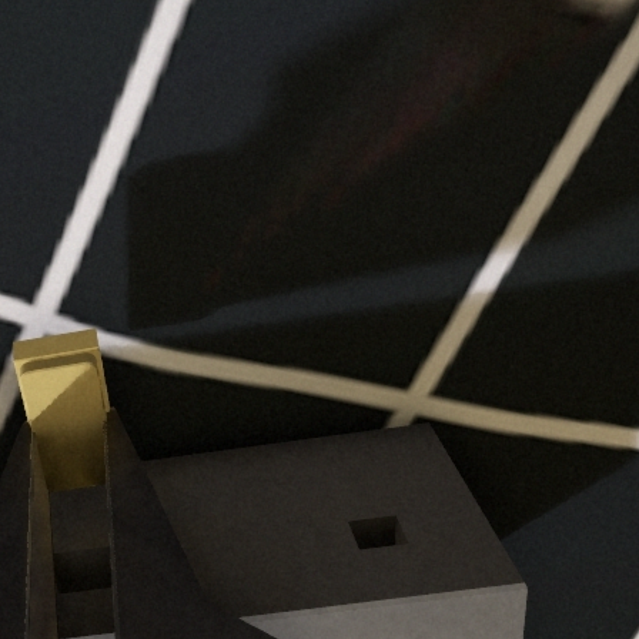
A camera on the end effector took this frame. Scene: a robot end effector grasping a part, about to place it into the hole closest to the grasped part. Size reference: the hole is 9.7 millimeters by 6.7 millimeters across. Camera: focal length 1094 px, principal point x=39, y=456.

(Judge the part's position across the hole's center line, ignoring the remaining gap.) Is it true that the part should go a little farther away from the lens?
No
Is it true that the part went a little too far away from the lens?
Yes
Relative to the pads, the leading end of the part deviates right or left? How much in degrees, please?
0°
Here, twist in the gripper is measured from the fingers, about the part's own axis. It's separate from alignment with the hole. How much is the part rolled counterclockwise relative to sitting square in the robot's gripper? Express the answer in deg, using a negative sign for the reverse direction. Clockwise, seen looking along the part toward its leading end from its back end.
+2
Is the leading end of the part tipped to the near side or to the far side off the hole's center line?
far side
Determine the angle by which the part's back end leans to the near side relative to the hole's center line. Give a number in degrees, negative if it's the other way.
+9
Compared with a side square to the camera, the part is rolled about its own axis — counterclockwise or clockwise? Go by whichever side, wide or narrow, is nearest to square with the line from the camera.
clockwise
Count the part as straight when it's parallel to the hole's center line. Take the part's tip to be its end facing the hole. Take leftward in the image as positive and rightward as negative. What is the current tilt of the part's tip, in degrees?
-2°
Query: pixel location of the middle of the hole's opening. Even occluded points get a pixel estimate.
x=98, y=567
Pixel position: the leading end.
x=81, y=475
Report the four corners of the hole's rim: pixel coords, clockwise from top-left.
x=50, y=553, x=143, y=541, x=148, y=582, x=51, y=595
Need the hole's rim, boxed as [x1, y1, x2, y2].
[50, 541, 148, 595]
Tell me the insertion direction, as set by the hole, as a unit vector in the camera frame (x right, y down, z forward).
[0.16, 0.84, 0.52]
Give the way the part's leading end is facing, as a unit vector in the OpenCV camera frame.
[0.18, 0.74, 0.65]
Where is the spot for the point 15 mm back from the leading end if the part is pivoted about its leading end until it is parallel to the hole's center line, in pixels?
x=58, y=340
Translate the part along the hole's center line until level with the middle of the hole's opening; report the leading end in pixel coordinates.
x=93, y=549
